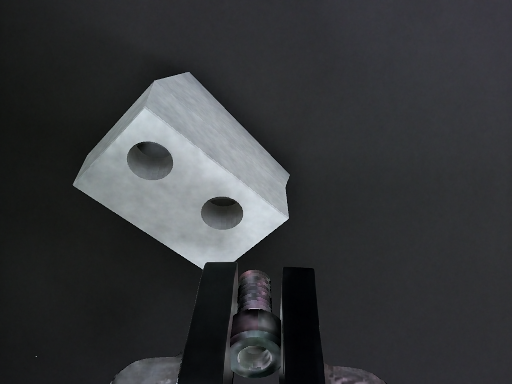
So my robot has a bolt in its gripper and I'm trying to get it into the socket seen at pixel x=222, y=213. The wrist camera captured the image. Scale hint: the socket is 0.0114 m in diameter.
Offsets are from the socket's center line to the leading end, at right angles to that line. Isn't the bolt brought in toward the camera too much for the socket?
No

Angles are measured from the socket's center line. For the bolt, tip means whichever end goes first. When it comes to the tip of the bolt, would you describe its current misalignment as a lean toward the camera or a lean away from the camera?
Away

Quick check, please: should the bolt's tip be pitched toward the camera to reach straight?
Yes

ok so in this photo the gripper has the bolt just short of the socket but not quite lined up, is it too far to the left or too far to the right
too far to the right

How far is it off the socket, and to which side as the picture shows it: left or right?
8.5 mm to the right

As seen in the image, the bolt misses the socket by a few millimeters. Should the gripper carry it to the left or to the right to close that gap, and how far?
To the left, 8.5 mm
